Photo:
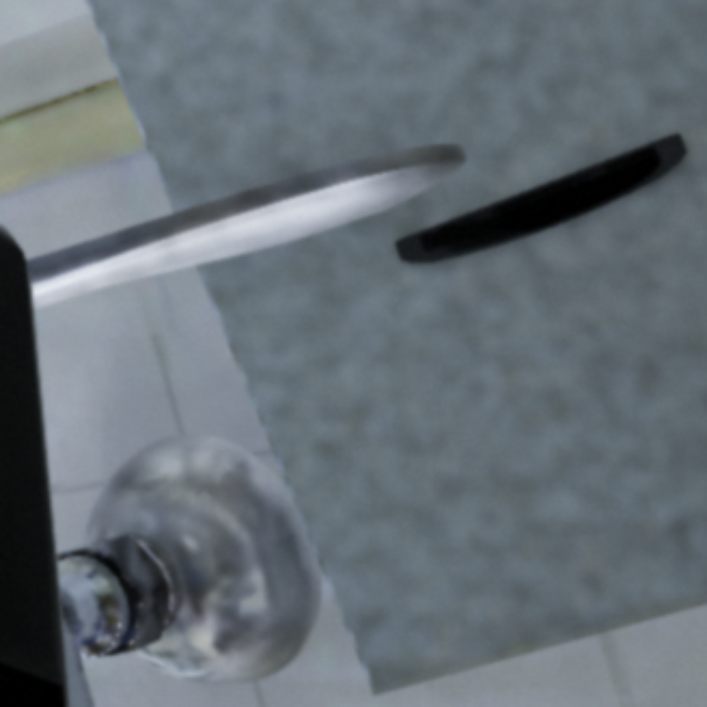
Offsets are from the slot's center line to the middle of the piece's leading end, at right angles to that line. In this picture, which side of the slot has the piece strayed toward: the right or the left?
It has strayed toward the left.
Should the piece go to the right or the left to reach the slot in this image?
The right
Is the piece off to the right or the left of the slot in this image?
The left
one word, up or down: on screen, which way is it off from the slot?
up
